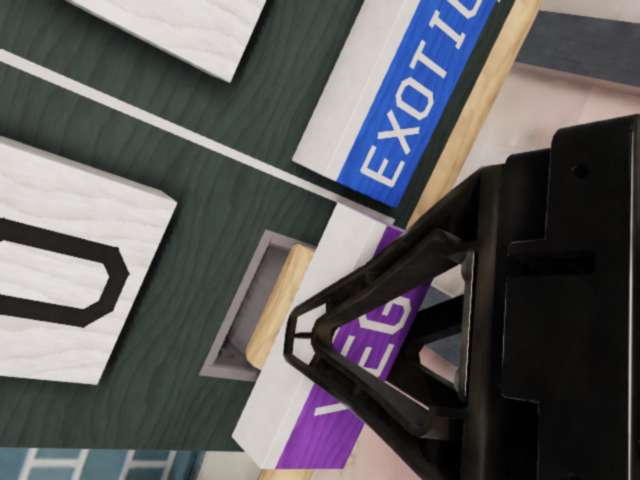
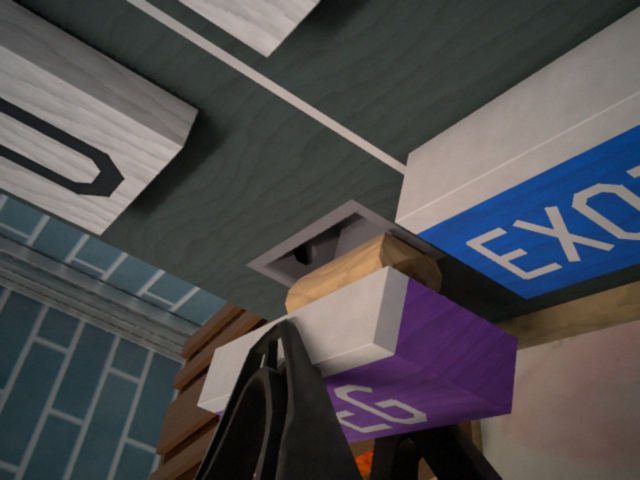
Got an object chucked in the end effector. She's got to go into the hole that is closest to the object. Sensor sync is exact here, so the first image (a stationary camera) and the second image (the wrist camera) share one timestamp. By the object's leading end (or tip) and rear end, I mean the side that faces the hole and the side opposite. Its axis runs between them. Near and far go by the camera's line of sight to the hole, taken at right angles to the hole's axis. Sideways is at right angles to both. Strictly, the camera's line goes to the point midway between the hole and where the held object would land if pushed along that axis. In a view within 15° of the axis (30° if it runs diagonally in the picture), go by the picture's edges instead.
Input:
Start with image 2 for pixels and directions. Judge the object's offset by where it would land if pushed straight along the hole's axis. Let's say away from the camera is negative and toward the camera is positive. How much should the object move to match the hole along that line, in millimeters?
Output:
-2.0 mm
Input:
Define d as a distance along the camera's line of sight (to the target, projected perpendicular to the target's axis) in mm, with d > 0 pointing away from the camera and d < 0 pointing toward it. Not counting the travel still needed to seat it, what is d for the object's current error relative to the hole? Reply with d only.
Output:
-2.0
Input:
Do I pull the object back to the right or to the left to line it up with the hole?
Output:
left
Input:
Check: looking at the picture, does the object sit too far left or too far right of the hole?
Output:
Too far right
